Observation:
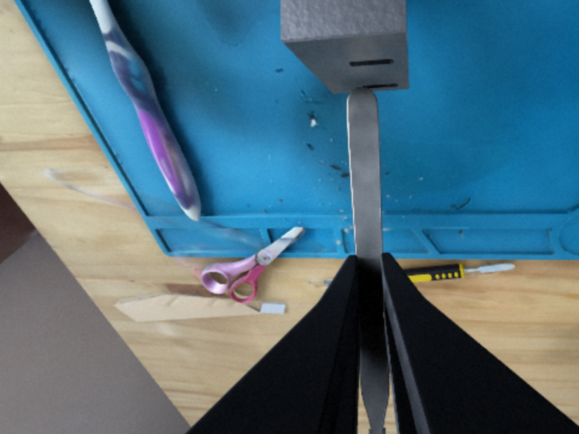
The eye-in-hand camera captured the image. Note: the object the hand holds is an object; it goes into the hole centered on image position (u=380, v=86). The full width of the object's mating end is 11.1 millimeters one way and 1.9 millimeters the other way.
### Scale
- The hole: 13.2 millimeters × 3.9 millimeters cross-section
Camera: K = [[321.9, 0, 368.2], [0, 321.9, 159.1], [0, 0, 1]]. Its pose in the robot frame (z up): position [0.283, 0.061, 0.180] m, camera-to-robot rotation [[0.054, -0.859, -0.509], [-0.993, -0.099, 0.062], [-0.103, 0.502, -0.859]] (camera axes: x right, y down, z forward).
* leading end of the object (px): x=361, y=87
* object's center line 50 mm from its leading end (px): x=368, y=232
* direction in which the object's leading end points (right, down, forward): [-0.05, -0.99, 0.12]
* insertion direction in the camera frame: [-0.02, -1.00, 0.05]
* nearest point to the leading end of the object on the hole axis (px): x=380, y=92
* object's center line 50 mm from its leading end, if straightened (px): x=364, y=231
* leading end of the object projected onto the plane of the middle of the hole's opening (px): x=361, y=81

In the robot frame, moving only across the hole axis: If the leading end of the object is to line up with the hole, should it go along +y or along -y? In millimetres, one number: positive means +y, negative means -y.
-6.5

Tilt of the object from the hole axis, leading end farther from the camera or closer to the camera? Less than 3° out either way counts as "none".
farther

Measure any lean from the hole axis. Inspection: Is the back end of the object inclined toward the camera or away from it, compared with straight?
The back end is inclined 4° toward the camera.

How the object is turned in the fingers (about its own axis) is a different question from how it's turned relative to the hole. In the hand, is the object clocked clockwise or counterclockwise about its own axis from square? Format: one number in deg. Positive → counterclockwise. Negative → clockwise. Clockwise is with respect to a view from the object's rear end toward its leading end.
0

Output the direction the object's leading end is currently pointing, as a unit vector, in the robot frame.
[0.79, 0.15, -0.59]

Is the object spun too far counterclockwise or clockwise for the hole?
Clockwise

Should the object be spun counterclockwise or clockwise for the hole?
Counterclockwise

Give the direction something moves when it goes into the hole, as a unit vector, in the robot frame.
[0.83, 0.13, -0.54]

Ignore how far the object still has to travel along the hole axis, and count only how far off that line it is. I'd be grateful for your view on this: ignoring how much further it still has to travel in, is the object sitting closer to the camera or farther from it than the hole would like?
closer

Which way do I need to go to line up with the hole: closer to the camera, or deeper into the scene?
Deeper into the scene.

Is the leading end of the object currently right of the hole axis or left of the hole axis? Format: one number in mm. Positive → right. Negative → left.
-6.8

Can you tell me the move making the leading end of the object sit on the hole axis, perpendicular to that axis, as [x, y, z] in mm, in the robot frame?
[-3.3, -6.5, -6.5]
